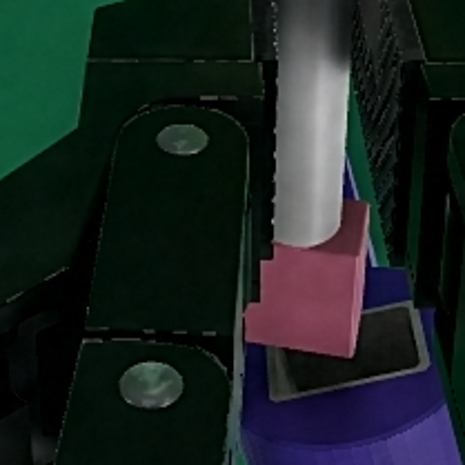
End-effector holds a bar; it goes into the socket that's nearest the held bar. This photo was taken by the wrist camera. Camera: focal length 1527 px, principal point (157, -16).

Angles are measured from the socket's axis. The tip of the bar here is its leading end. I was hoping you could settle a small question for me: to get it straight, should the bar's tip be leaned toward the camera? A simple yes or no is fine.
Yes

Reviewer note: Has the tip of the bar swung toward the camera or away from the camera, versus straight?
The tip has swung 10.6° away from the camera.

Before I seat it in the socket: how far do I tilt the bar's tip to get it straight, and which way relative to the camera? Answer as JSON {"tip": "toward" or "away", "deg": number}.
{"tip": "toward", "deg": 10.6}

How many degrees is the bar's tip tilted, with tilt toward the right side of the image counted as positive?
-13.7°

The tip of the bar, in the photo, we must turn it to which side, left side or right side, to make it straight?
right

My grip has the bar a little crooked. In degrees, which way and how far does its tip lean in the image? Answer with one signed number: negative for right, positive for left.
13.7°

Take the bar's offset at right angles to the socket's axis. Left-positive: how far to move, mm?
-5 mm

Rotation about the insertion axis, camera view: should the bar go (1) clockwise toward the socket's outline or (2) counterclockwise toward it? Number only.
2

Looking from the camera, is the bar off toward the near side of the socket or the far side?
Near side

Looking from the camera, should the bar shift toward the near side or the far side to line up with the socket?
Far side

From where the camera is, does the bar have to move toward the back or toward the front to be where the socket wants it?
back
